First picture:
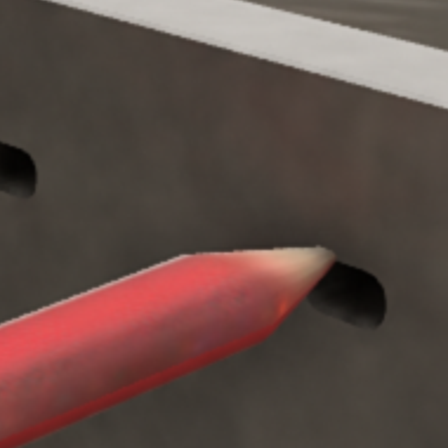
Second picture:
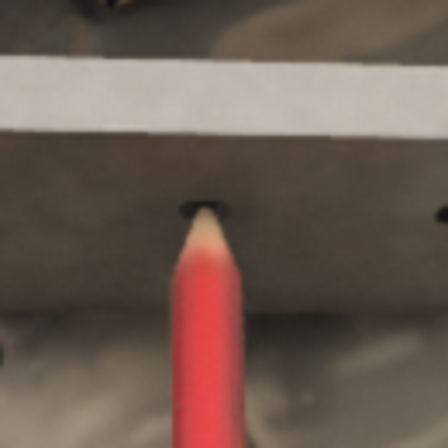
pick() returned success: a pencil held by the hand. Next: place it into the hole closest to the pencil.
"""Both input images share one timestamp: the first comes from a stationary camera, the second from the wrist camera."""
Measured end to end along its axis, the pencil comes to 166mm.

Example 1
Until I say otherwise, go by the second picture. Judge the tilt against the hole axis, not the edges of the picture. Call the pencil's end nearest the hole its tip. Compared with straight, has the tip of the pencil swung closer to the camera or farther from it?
closer

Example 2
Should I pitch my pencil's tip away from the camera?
Yes.

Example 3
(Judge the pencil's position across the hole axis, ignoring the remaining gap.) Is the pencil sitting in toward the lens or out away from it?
in

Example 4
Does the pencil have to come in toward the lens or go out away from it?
out
